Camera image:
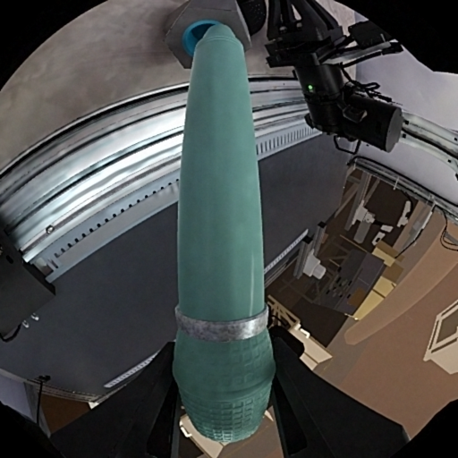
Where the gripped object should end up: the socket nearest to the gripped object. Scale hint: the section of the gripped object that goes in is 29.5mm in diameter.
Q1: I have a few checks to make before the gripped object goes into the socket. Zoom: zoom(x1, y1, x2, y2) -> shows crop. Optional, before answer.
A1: zoom(120, 0, 290, 170)
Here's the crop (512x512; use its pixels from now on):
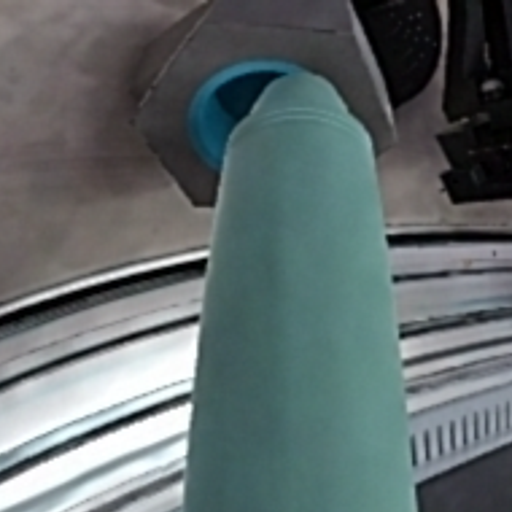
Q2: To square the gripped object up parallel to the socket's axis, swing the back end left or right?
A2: Left
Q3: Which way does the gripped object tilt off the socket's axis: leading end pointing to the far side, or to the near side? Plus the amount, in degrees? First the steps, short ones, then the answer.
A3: If it were straight, the gripped object would be seen about 21° from end-on
It's seen about 29° from end-on
Its back end leans 29 - 21 = 8° to the far side, so its leading end points to the near side
So: Near side, 8°
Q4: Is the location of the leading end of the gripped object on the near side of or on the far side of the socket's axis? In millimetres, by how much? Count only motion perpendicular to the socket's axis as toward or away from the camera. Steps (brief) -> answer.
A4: Leading end at [299, 99], socket at [264, 124]
Gap along the axis ≈ 3.0 mm
Pushed straight in, it lands at [300, 95]
Its miss has a component of 31.9 px to the near side
Scale that way ≈ 3.38 px/mm
Offset = 31.9 / 3.38 = 9.4 mm
So: Near side, 9.4 mm
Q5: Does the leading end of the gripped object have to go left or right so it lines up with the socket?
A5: Left
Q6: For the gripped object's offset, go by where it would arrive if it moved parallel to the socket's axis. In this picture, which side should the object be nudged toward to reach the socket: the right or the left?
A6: It should be nudged toward the left.
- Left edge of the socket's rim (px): [198, 122]
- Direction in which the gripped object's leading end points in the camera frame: [-0.02, -1.00, 0.08]
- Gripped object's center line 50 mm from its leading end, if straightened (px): [292, 194]
